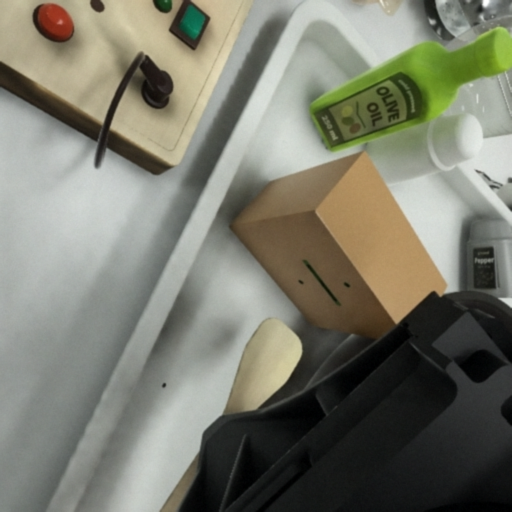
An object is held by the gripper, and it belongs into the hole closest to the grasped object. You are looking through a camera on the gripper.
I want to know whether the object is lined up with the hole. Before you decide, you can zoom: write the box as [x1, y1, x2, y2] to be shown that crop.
[160, 200, 430, 470]
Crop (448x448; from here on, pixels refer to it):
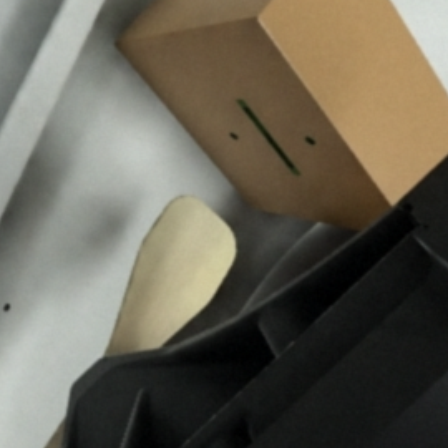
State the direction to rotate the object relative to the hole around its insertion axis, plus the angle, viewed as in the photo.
clockwise, 11°
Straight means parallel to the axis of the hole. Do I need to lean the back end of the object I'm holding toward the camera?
No.
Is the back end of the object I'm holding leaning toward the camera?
Yes.
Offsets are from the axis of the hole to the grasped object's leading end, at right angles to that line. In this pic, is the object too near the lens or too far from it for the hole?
Too far
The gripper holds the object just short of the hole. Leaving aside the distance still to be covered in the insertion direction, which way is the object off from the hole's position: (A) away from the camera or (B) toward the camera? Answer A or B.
A
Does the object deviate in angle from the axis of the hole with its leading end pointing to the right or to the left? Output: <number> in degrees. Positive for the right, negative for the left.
-4
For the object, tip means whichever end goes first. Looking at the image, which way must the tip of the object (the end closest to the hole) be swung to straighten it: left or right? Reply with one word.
right
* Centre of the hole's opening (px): (269, 138)
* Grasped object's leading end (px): (213, 212)
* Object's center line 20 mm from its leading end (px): (180, 265)
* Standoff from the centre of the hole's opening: 31 mm
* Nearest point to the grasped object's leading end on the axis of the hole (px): (215, 211)
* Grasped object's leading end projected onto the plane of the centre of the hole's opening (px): (266, 140)
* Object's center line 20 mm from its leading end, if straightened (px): (175, 263)
